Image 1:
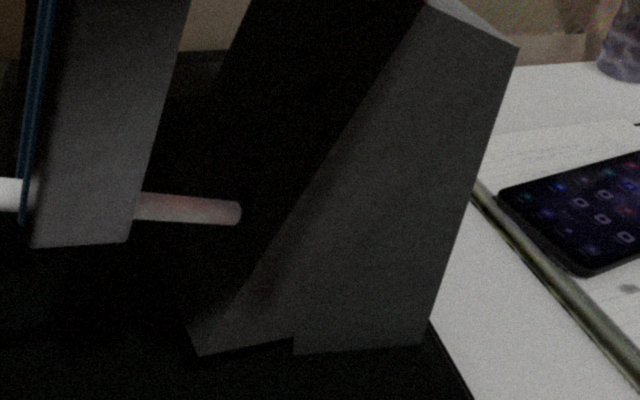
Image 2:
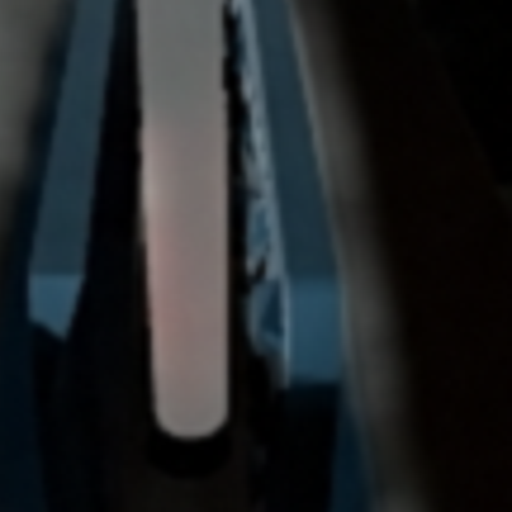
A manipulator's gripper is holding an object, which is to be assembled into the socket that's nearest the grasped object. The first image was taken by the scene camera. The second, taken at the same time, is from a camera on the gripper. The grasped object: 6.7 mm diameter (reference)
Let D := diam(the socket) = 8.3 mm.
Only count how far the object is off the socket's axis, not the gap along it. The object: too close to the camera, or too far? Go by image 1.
Too far
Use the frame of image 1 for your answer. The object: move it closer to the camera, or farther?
Closer
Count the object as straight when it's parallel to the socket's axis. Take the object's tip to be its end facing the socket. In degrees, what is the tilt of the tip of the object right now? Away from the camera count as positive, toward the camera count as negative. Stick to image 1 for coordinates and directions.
+3°
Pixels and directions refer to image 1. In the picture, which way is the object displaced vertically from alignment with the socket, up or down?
Down
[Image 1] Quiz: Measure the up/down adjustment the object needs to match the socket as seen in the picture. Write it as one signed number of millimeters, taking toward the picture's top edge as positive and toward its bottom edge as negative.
+1.6 mm
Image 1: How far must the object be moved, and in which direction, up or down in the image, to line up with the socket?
1.6 mm up
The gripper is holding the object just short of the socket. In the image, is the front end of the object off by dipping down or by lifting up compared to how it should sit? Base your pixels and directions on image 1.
down
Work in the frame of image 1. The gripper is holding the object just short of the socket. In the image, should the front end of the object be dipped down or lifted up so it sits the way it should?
up
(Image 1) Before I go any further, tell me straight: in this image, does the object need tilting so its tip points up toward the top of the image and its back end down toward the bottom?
Yes
